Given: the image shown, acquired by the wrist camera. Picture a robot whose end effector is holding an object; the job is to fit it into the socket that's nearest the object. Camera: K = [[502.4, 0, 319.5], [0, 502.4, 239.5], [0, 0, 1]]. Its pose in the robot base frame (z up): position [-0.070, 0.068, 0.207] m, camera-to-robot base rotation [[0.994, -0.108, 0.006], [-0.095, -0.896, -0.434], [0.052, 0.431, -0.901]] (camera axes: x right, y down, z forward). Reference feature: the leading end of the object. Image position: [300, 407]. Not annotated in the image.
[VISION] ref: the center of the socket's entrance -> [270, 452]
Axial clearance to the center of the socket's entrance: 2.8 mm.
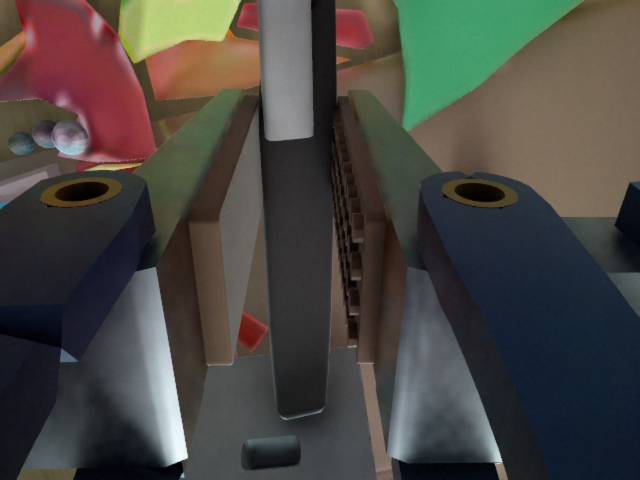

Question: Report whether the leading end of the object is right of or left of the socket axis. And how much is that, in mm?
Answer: 11.3 mm right
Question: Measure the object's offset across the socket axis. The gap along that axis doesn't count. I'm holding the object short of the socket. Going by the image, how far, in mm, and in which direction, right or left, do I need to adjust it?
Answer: 11.3 mm, left
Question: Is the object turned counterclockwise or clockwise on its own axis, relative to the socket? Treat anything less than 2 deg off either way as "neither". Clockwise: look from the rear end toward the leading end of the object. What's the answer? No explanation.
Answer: Counterclockwise
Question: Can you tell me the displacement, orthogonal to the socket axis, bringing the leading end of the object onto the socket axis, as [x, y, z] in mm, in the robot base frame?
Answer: [-9.4, -2.3, 11.4]
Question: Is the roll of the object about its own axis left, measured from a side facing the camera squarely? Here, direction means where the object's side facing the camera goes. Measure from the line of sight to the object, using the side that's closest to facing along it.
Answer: No
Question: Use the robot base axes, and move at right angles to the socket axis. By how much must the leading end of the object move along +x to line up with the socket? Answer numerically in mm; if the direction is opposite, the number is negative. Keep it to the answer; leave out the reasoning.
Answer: -9.4
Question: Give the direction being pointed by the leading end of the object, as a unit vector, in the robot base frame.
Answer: [-0.10, -0.97, -0.22]
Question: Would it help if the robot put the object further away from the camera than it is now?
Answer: No
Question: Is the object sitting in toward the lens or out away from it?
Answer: out
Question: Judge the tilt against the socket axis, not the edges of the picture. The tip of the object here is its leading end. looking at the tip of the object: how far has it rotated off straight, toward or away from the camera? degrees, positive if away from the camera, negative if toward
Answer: +2°
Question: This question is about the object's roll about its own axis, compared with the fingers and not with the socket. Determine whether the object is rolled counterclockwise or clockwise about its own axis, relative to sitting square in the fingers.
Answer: Counterclockwise
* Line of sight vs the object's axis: 33 deg
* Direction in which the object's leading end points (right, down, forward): [-0.02, 0.79, 0.62]
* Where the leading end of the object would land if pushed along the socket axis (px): [301, 413]
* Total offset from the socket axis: 15.0 mm
